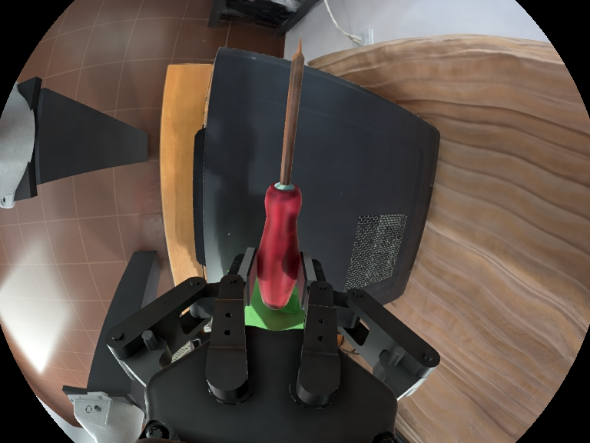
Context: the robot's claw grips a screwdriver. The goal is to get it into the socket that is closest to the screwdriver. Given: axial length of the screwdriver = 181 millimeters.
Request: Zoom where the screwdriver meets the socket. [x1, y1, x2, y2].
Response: [180, 200, 360, 380]
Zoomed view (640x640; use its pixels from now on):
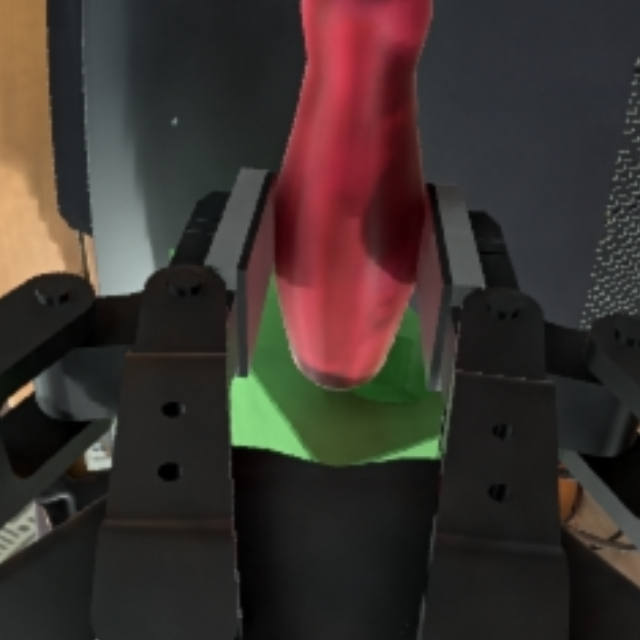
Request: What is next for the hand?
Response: Swing the screwdriver's tail end 14° away from the camera, pivoting on its leading end. Shift the screwdriver 11.8 mm right and 8.5 mm away from the camera. Then guide it straight in.
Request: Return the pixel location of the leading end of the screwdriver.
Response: (337, 365)
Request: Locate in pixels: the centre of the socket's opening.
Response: (388, 366)
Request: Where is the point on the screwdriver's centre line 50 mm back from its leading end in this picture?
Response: (350, 197)
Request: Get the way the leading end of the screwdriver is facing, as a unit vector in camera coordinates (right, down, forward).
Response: [-0.11, 0.87, 0.48]
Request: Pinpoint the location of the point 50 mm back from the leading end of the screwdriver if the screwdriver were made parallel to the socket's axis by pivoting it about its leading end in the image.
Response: (359, 167)
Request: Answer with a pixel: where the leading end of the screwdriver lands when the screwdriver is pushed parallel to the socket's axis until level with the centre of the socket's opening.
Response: (336, 381)
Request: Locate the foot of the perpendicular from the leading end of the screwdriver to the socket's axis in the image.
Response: (390, 350)
